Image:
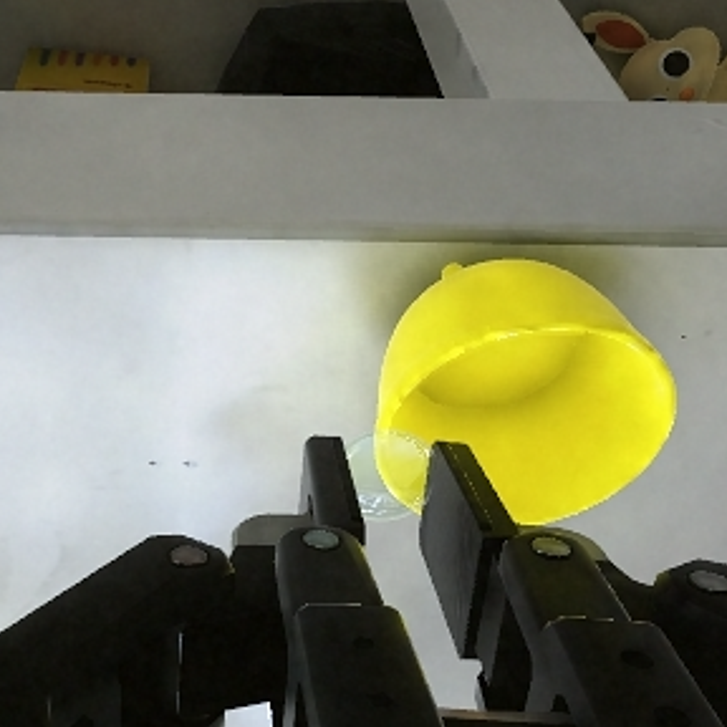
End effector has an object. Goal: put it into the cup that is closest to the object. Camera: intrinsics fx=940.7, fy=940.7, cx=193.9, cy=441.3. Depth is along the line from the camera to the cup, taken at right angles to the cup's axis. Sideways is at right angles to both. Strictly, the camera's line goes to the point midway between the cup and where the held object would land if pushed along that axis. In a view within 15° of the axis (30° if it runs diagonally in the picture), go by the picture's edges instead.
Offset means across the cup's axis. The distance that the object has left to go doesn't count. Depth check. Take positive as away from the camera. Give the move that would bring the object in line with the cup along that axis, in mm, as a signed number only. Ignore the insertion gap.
+20
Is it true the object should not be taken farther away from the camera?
No
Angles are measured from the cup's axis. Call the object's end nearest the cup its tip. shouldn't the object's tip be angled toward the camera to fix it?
yes
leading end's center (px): (381, 466)
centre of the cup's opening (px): (522, 438)
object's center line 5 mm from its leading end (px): (384, 483)
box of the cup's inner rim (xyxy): [386, 330, 666, 525]
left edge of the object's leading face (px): (331, 478)
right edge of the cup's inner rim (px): (667, 404)
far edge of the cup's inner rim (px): (537, 521)
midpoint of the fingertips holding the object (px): (379, 491)
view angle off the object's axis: 39°
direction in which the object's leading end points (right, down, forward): [0.05, -0.60, 0.80]
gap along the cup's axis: 18 mm
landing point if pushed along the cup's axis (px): (370, 400)
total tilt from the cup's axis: 8°
